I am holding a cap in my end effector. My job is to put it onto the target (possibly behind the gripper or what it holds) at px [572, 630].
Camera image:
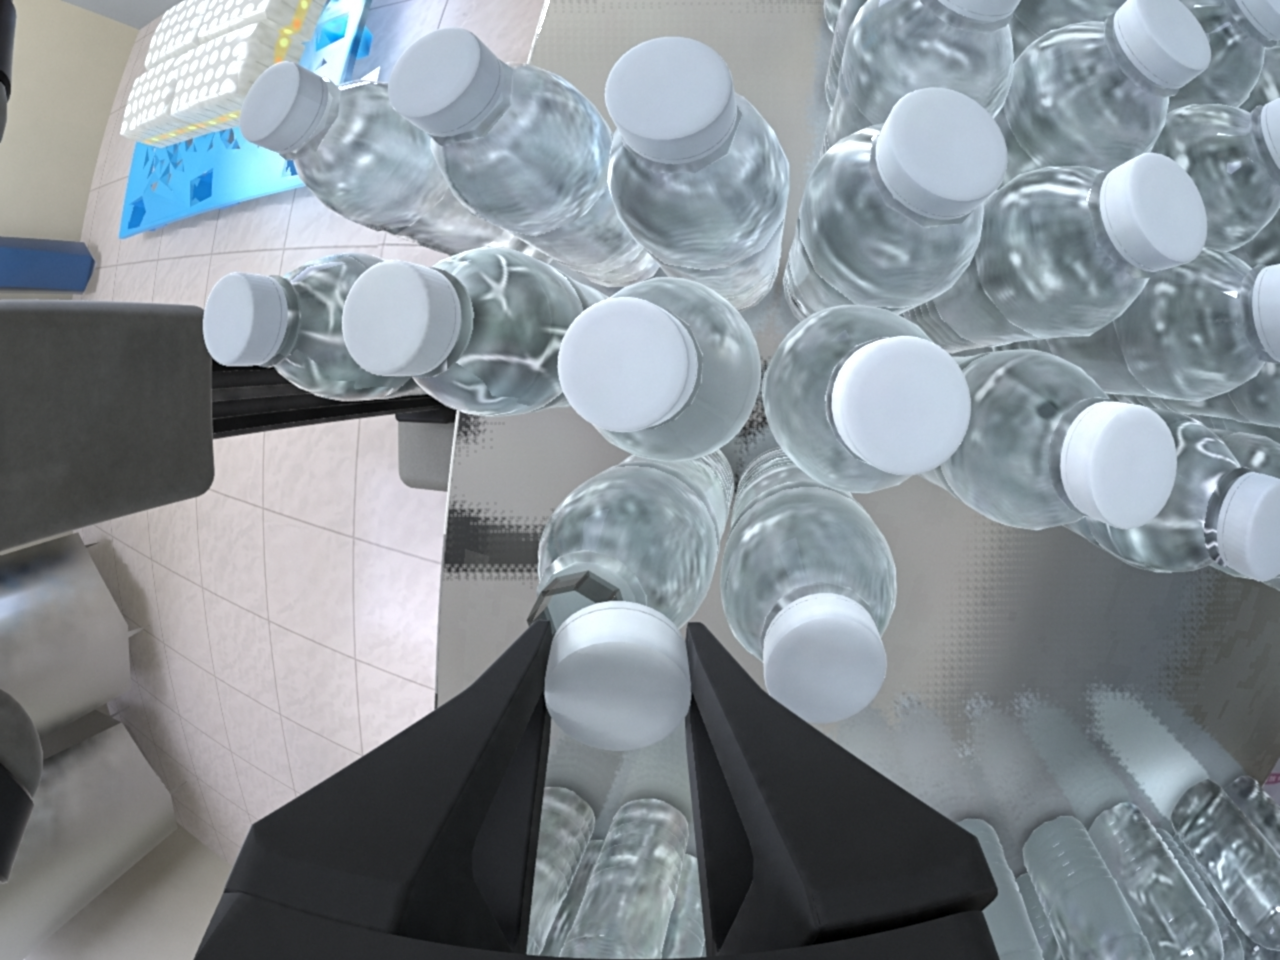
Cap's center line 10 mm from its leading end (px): (617, 687)
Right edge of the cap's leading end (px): (687, 655)
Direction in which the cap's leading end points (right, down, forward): [-0.02, -0.31, 0.95]
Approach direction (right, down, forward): [0.20, -0.17, 0.96]
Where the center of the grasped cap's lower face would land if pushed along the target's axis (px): (632, 631)
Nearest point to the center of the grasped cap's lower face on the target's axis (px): (553, 654)
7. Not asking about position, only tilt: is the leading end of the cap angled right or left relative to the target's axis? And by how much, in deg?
Left, 13°
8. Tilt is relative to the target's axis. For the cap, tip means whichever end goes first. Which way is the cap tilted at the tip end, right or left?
Left
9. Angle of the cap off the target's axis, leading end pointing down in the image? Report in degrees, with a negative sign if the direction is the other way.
-8
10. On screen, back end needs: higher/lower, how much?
Higher, 8°
